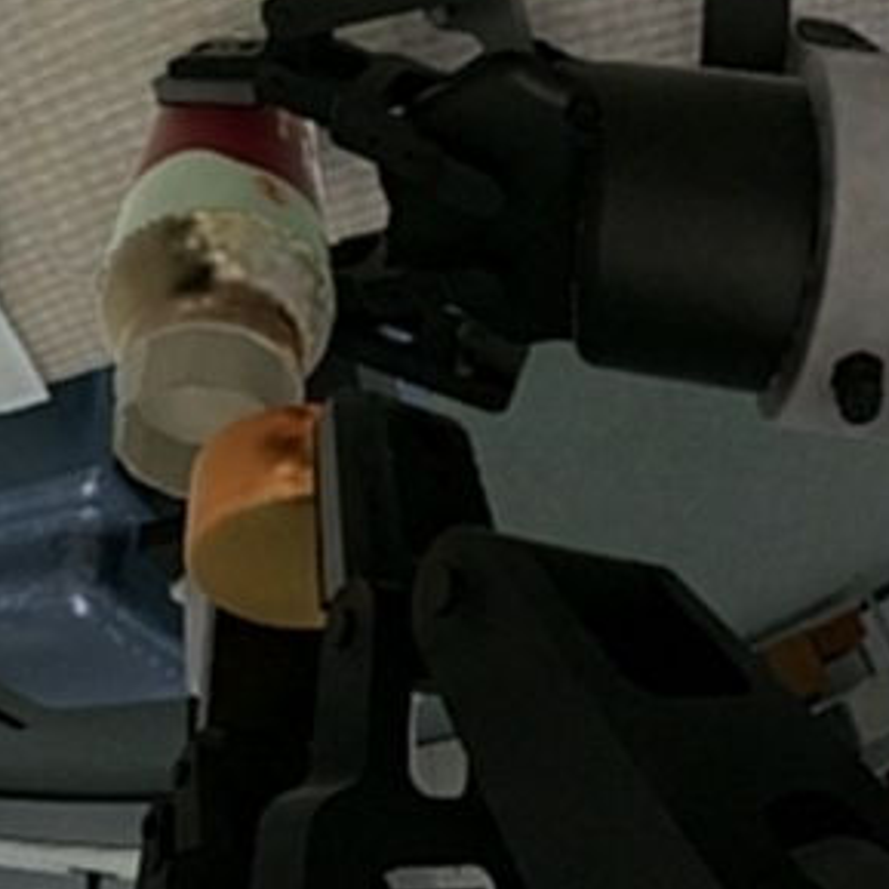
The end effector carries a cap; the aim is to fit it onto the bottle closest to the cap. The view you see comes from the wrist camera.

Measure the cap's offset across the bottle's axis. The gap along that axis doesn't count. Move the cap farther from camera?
No
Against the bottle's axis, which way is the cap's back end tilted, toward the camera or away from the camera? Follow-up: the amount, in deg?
Toward, 5 degrees
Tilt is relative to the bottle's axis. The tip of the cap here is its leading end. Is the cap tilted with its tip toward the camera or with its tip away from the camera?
It's tilted 5° with its tip away from the camera.
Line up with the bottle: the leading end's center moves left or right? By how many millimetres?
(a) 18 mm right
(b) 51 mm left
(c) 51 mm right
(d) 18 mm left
d
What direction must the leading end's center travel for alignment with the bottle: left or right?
Left
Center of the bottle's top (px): (205, 446)
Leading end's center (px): (306, 487)
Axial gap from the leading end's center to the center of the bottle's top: 8 mm
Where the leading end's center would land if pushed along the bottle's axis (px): (304, 454)
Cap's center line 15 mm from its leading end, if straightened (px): (310, 558)
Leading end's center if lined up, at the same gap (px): (202, 479)
